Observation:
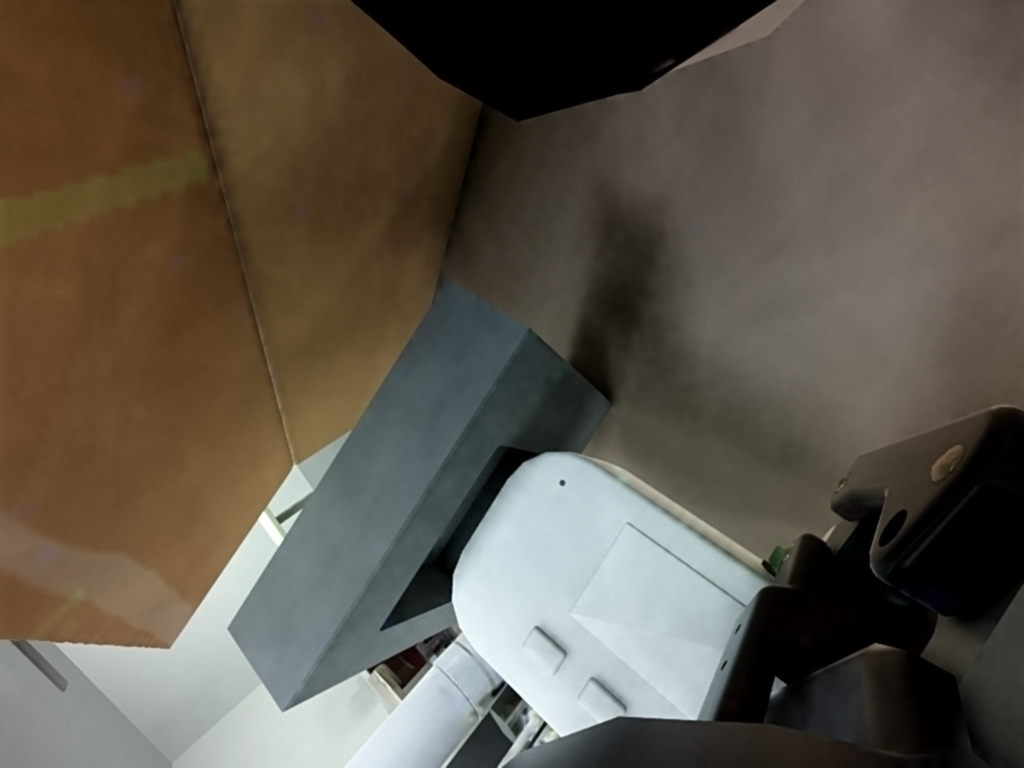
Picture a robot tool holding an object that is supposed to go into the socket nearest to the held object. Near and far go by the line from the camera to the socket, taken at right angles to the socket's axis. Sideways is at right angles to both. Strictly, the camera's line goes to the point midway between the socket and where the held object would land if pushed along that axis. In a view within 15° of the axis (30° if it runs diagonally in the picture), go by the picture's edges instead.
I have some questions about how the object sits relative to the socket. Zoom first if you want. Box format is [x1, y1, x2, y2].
[160, 178, 750, 768]
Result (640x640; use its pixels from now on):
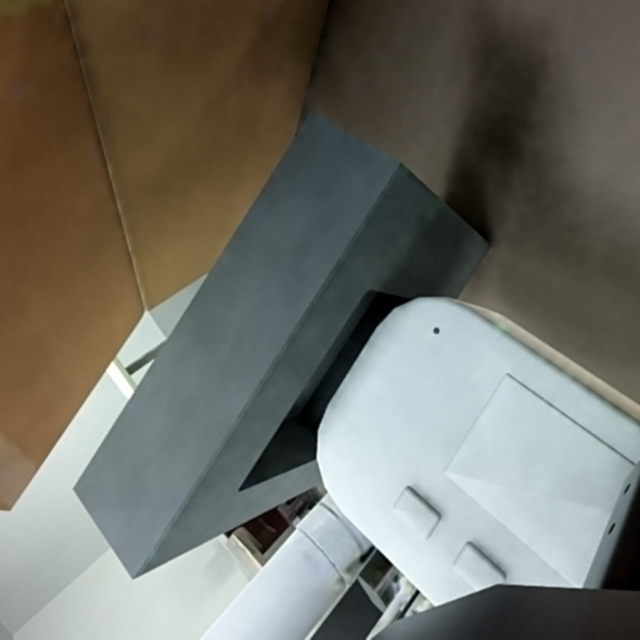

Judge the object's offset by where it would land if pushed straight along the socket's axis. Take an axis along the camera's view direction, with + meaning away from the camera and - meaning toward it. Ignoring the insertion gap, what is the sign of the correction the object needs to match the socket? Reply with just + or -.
-

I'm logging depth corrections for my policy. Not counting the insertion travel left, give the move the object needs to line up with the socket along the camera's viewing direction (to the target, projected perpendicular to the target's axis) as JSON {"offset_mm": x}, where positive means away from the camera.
{"offset_mm": -3.0}
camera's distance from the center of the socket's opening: 18.5 cm
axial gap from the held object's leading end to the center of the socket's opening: 5.2 mm
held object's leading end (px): (387, 361)

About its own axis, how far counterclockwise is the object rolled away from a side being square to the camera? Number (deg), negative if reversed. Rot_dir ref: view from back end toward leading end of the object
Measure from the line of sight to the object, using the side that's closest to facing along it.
15

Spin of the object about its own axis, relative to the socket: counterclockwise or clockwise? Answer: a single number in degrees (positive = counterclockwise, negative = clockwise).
0
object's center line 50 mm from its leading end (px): (508, 458)
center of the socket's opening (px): (348, 383)
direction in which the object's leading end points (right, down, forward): [-0.76, -0.49, 0.43]
